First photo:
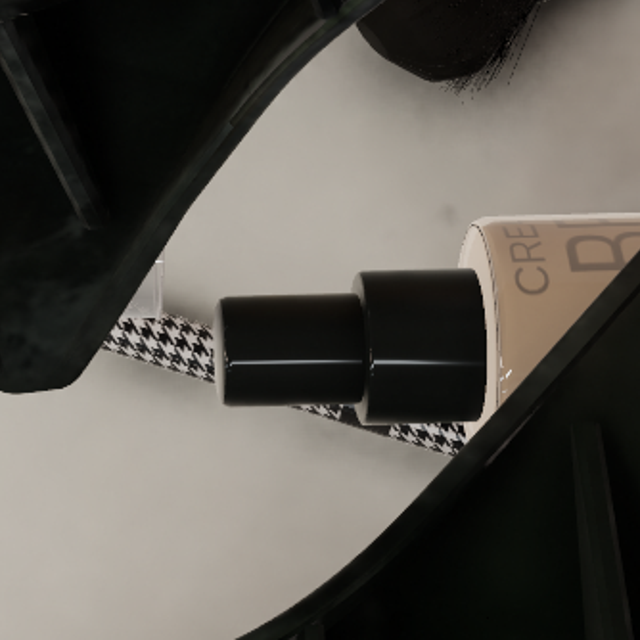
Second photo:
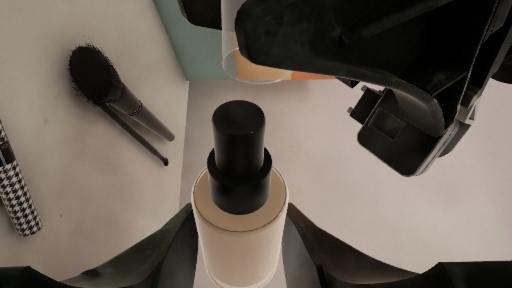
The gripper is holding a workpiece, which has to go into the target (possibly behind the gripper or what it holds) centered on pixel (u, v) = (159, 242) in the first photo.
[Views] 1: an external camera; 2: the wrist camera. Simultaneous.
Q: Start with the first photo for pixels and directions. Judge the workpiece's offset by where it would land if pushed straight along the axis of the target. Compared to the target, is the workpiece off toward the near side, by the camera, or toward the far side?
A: Toward the far side, 1.4 mm.
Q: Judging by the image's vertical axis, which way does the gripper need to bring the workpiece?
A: Up
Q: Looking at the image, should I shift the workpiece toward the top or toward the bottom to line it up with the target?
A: Shift it toward the top of the image.
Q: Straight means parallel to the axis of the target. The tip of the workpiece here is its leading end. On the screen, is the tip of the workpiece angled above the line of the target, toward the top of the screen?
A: No
